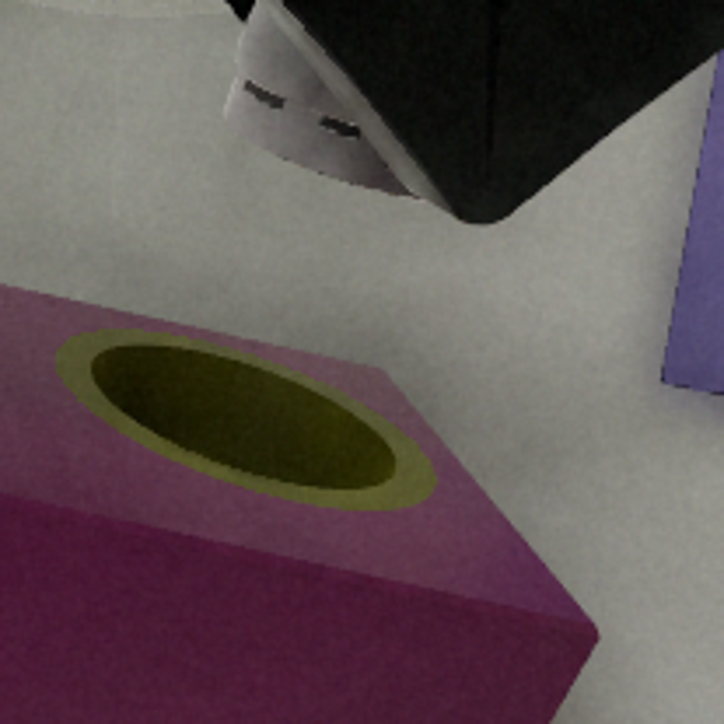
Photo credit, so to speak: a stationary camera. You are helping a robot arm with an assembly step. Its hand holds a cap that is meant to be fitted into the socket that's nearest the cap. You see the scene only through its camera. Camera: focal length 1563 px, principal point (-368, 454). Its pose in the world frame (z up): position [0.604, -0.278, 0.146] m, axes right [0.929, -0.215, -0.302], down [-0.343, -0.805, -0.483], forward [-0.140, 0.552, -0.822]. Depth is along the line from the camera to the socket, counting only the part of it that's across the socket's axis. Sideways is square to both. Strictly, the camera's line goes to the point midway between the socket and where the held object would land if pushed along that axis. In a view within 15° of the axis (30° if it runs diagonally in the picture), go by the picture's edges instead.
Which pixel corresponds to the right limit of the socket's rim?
(396, 468)

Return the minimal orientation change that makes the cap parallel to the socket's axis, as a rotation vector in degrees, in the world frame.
[-1, 1, 0]

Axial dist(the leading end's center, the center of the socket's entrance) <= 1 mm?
no

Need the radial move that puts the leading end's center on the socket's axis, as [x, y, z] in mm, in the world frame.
[-2.2, -1.3, 2.3]

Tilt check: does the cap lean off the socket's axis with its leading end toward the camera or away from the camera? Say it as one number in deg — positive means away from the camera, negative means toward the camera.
1

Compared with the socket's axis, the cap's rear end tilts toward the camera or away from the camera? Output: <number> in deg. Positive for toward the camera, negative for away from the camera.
1

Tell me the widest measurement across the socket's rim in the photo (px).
322 px

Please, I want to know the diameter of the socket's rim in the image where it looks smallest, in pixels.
103 px

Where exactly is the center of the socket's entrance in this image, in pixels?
(240, 411)

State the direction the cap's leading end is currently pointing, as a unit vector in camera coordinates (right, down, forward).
[-0.18, 0.86, 0.48]

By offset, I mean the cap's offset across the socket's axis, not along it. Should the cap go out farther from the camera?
No

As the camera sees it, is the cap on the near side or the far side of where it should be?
the far side

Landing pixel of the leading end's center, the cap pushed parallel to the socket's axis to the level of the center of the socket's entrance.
(260, 403)

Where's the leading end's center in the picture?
(367, 154)
